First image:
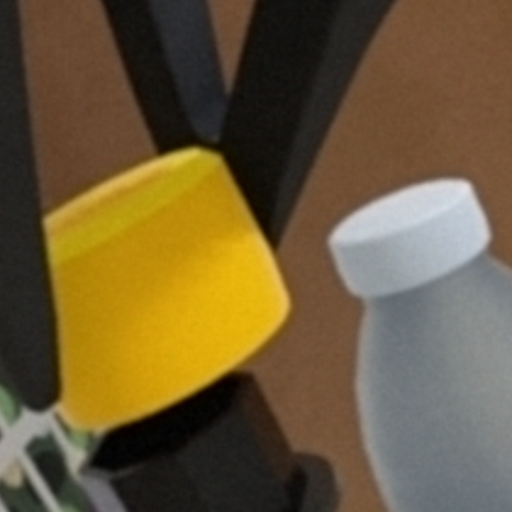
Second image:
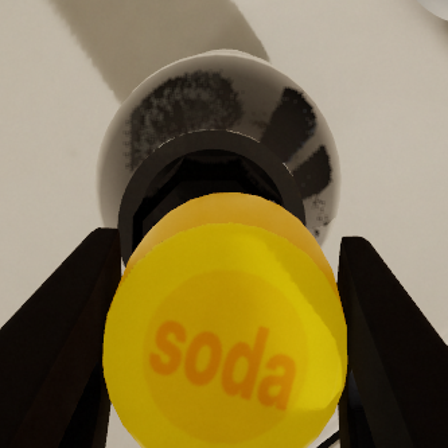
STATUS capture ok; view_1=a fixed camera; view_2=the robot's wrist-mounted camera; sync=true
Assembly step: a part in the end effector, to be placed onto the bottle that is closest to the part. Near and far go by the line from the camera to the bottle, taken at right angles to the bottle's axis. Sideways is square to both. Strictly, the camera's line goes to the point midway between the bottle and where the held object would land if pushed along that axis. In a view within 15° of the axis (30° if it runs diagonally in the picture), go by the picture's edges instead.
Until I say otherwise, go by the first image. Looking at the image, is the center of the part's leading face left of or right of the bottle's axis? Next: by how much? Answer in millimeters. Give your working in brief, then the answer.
Leading end at x=174, y=356, bottle at x=163, y=421
Gap along the axis ≈ 7.1 mm
Pushed straight on, it lands at x=203, y=409
Its miss has a component of 40.3 px right
Scale that way ≈ 8.89 px/mm
Offset = 40.3 / 8.89 = 4.5 mm
So: 4.5 mm right
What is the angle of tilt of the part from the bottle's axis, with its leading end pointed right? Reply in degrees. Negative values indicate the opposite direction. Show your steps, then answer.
Leading end at x=174, y=356
10 mm back along its center line: x=133, y=278
If it were straight, that would be at x=133, y=277
The difference has a component of 0.6 px left
At about 9.47 px/mm, that's 0.6 / 9.47 = 0.1 mm
Its back end leans asin(0.1 / 10) = 1° that way, so its leading end points right
So: +1
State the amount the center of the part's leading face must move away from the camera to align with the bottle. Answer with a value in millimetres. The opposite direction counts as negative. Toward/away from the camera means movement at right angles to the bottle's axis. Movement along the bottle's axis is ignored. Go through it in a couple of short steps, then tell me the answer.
The first image: leading end at x=174, y=356, bottle at x=163, y=421
The second image: leading end at x=229, y=299, bottle at x=208, y=249
Let g be the gap along the axis, d the offset away from the first image's camera, and s the offset to the right in the first image
s ≈ 4.5 mm
In the first image it looks 5.7 mm out along the axis: 0.95 g + 0.31 d - 0.01 s = 5.7
In the second image it looks 5.8 mm out along the axis: 0.23 g - 0.94 d + 0.23 s = 5.8
Solving: g = 7.1 mm, d = -3.3 mm
So: +3.3
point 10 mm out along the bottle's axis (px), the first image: x=123, y=348
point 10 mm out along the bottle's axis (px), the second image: x=205, y=268
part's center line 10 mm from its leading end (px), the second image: x=227, y=325
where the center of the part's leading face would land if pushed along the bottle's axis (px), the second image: x=229, y=283
